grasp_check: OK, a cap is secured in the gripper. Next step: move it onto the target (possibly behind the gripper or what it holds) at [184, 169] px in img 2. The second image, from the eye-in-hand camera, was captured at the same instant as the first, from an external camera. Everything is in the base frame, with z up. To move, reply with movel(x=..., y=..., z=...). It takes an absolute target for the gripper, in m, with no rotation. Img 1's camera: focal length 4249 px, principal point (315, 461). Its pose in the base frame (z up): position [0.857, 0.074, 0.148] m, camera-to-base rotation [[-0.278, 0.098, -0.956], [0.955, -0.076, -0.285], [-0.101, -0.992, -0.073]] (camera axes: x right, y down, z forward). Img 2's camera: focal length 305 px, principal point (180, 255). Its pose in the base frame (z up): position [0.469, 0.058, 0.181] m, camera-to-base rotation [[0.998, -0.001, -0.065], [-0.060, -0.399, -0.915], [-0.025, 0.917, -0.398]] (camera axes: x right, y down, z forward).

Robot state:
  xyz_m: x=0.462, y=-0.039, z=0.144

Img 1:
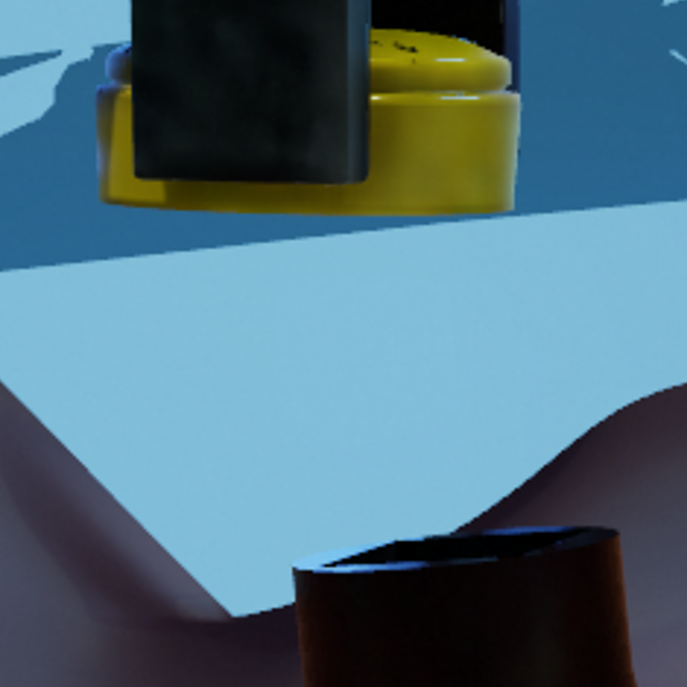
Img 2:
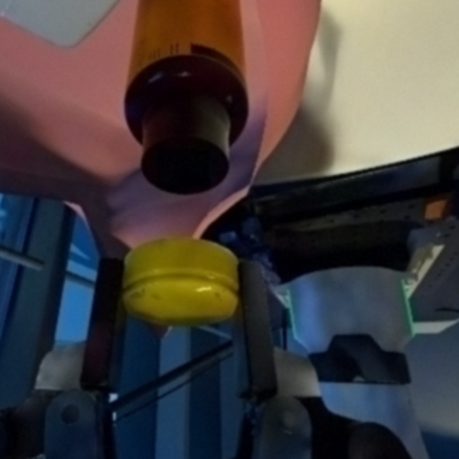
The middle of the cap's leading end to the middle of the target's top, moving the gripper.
movel(x=0.463, y=-0.027, z=0.110)
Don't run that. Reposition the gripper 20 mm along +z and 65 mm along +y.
movel(x=0.462, y=0.026, z=0.164)
